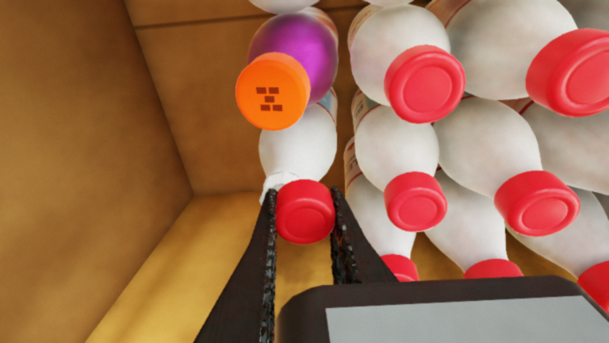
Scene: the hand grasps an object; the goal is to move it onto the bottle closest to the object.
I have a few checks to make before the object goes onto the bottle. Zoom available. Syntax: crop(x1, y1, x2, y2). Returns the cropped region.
crop(210, 110, 370, 270)
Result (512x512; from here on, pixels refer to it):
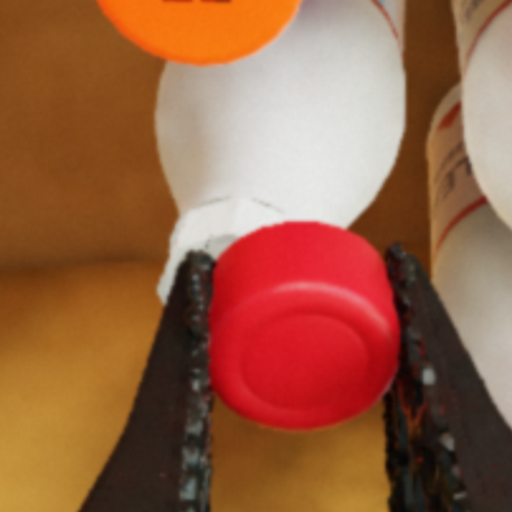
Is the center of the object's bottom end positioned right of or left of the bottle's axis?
Right
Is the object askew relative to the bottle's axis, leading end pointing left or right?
Left
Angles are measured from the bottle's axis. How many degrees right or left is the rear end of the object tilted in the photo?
10° right.
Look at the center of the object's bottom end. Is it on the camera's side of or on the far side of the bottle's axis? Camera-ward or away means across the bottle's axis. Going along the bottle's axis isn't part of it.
Camera's side
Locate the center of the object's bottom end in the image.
(297, 299)
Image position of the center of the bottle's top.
(231, 296)
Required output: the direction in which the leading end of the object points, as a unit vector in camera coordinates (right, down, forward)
[-0.07, -0.54, 0.84]
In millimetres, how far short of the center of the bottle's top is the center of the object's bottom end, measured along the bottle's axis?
3.1 mm
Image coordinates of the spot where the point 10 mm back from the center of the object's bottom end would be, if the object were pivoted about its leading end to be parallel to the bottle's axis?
(290, 342)
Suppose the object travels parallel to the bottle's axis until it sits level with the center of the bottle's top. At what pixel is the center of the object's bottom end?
(299, 287)
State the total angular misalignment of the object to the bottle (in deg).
10°
